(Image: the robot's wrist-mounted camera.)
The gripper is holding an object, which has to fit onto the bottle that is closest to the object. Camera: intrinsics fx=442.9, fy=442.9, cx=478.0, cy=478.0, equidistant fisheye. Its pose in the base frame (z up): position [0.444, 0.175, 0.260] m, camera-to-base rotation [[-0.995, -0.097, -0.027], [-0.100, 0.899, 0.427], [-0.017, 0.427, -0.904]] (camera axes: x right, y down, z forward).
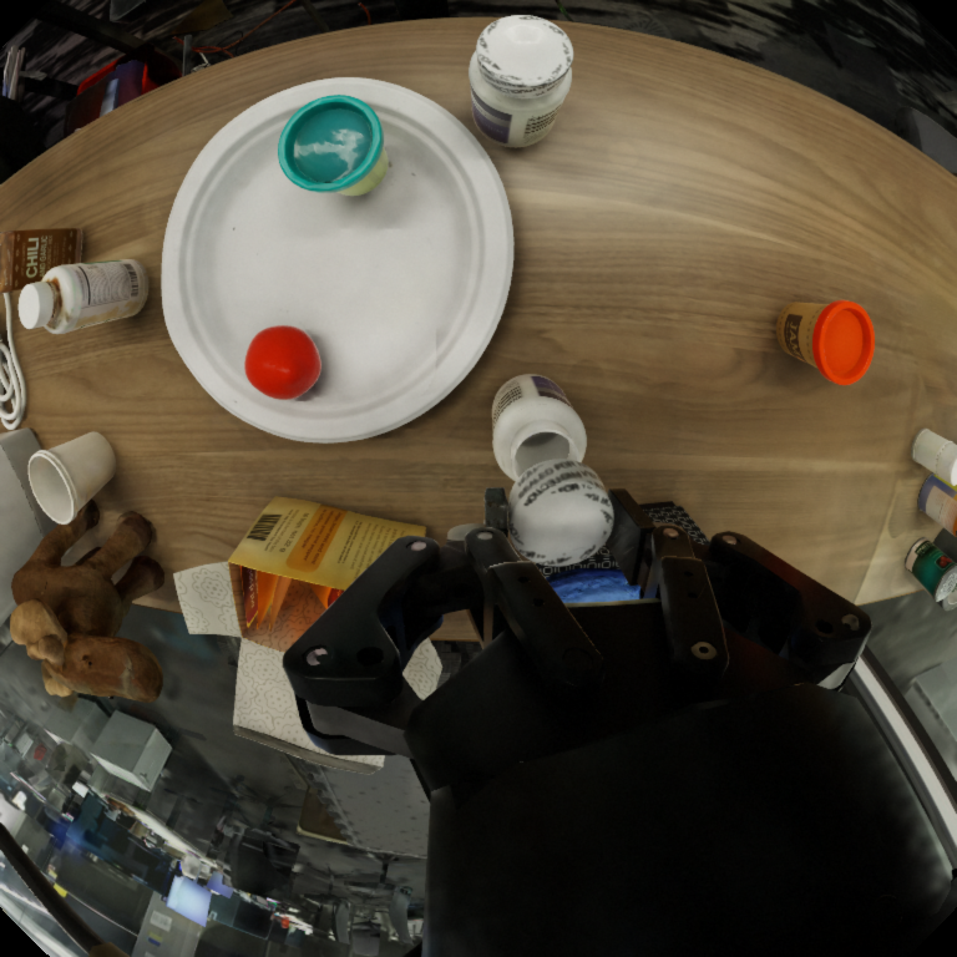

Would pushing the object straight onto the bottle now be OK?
No. Tilt the object's tail end 7 degrees toward the viewer, pivoting on its leading end. Shift the object 3.2 mm toward the viewer. Then guide it straight on.
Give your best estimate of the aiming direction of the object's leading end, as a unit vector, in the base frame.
[0.04, -0.13, -0.99]
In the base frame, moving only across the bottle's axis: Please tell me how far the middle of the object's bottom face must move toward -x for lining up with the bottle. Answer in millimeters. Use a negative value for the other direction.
-1.4
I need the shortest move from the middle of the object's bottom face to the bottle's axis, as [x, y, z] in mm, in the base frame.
[1.4, -2.9, 0.0]
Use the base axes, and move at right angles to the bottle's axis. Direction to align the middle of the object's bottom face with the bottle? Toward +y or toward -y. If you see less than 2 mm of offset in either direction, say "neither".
-y
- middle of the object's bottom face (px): [557, 499]
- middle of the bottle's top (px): [545, 461]
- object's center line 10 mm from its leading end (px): [561, 515]
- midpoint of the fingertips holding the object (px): [554, 508]
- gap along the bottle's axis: 29.9 mm
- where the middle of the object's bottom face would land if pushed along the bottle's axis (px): [547, 468]
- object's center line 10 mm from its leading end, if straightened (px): [560, 512]
